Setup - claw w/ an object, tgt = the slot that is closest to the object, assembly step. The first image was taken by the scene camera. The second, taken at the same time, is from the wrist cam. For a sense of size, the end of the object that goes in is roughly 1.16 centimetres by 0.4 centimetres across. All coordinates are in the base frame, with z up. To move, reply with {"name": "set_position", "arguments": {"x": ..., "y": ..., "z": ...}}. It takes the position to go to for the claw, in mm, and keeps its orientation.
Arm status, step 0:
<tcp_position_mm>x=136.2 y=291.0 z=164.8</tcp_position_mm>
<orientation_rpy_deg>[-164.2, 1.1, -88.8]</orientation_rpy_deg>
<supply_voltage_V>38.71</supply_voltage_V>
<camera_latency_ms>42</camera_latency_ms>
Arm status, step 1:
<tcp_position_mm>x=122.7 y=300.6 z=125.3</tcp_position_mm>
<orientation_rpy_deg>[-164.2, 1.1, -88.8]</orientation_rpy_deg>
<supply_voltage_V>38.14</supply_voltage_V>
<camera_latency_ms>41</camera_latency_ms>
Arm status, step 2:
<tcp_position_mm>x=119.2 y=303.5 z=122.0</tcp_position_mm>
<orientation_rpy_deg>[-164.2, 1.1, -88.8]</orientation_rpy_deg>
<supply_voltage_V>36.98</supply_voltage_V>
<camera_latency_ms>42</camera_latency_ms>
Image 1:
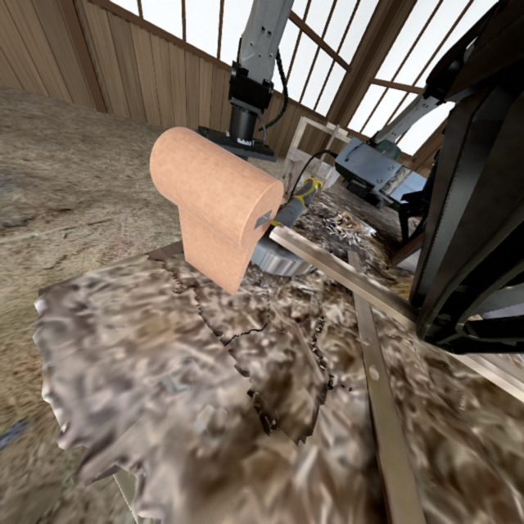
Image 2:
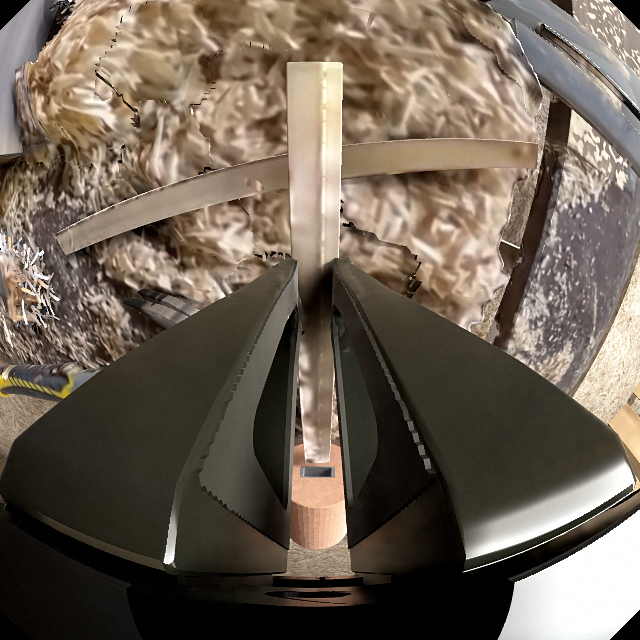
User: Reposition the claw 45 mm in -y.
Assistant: {"name": "set_position", "arguments": {"x": 119.2, "y": 258.5, "z": 122.0}}
